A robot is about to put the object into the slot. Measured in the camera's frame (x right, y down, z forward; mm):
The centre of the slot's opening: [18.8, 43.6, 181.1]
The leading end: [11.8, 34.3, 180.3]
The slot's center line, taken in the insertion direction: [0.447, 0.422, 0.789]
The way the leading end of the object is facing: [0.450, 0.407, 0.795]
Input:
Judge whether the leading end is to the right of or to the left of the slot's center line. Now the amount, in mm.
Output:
Left, 4 mm
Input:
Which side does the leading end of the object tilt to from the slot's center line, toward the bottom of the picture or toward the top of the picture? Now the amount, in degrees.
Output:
Up, 1 degree
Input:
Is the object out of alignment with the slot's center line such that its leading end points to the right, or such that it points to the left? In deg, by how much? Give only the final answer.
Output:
0 degrees
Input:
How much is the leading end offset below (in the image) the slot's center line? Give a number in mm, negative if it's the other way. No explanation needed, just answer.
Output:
-8
